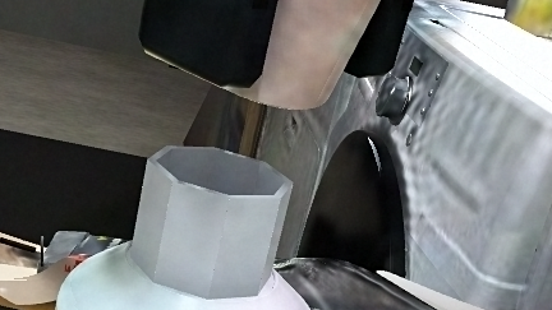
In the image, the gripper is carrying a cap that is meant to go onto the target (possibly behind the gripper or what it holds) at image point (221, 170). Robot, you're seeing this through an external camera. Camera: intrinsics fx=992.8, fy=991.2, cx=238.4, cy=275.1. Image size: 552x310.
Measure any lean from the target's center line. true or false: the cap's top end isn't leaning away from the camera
true

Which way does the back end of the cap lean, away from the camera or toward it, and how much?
Toward the camera, 11 degrees.

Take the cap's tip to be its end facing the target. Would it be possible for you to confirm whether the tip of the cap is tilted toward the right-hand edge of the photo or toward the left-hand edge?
It is tilted toward the left-hand edge.
